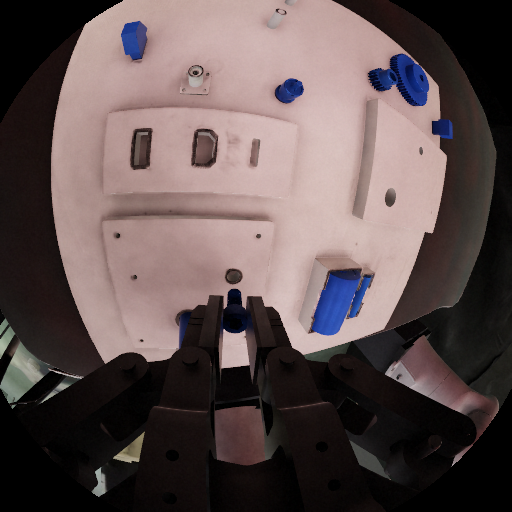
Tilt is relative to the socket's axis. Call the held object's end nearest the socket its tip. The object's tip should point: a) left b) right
a

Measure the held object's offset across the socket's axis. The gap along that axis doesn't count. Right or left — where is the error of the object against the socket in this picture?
Left

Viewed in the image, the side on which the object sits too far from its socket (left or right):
Left

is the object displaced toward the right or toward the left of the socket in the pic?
toward the left

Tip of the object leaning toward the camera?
No
